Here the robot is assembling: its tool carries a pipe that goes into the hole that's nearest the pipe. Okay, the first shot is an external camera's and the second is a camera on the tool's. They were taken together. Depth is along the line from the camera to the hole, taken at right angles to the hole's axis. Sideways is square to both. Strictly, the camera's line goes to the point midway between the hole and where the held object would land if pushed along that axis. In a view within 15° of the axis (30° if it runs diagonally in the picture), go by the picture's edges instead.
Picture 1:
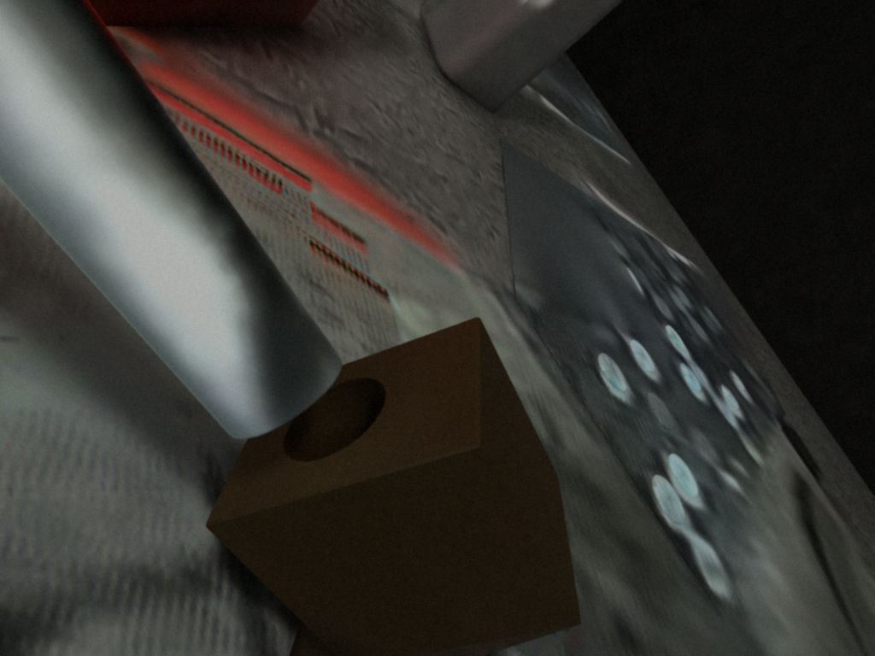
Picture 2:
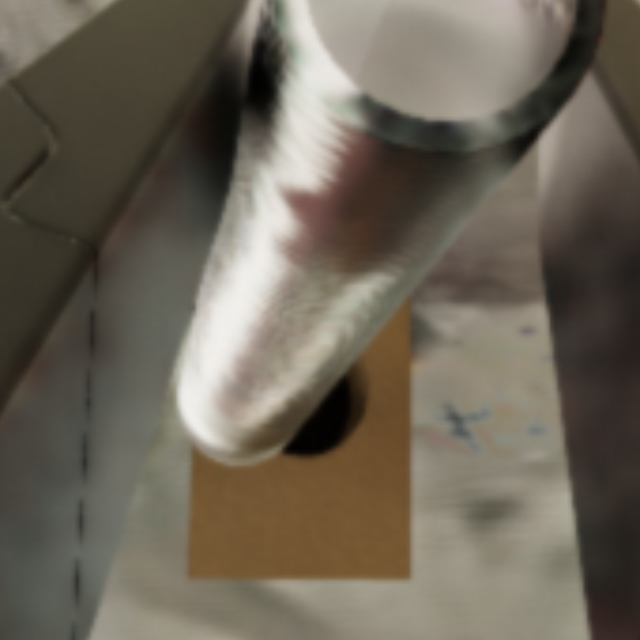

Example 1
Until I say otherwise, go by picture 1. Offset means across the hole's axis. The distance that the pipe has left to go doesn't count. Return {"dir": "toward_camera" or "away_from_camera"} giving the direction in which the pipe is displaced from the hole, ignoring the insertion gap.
{"dir": "toward_camera"}
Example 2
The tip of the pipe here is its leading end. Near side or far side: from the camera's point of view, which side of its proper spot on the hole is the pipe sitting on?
Near side
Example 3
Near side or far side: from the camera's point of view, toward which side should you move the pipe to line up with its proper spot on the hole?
Far side
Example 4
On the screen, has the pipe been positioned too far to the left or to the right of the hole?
It has been positioned too far to the left.
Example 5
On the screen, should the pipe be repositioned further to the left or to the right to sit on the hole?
It should be repositioned further to the right.
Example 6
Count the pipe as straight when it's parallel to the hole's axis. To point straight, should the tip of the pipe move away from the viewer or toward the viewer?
away
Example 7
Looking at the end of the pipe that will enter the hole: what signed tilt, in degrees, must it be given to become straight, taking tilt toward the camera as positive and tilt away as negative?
-2°
